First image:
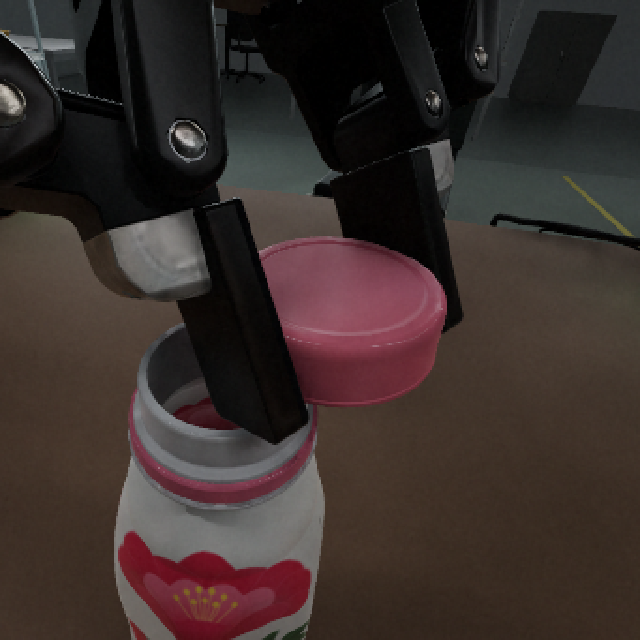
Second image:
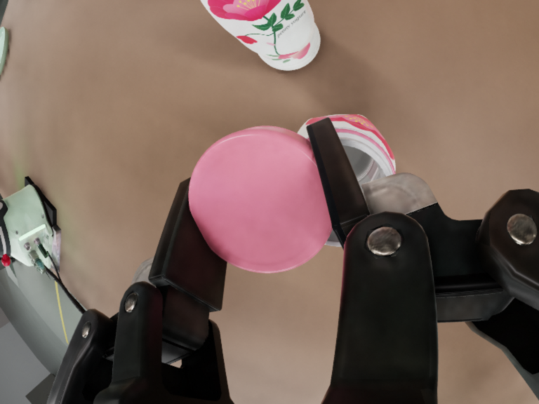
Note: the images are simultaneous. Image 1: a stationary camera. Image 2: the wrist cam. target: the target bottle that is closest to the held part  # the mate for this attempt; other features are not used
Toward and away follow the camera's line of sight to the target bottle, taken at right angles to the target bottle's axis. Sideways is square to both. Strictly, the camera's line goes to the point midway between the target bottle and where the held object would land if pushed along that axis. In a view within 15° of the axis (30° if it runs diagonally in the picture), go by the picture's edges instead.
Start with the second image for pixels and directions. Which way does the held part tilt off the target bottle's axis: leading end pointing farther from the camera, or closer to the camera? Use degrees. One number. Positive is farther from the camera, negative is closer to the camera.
-0.7

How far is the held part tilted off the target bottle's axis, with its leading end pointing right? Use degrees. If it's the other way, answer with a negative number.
-4.5

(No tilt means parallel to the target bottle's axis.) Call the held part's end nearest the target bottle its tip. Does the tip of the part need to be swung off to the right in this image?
Yes.

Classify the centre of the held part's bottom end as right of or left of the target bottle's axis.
left

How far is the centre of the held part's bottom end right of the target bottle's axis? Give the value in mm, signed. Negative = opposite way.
-19.2
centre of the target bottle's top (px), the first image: (225, 365)
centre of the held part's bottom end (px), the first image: (329, 331)
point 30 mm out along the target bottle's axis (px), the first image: (227, 229)
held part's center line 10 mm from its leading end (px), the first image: (333, 289)
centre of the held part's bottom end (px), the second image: (266, 195)
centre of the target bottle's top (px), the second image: (339, 196)
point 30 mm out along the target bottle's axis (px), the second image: (338, 235)
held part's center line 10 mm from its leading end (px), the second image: (258, 206)
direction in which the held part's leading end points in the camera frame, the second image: [0.20, -0.32, 0.93]
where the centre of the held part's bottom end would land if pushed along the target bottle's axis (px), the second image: (272, 190)
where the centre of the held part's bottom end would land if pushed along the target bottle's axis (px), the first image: (324, 354)

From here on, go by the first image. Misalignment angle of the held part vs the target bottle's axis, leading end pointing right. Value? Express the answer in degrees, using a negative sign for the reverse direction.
4.4
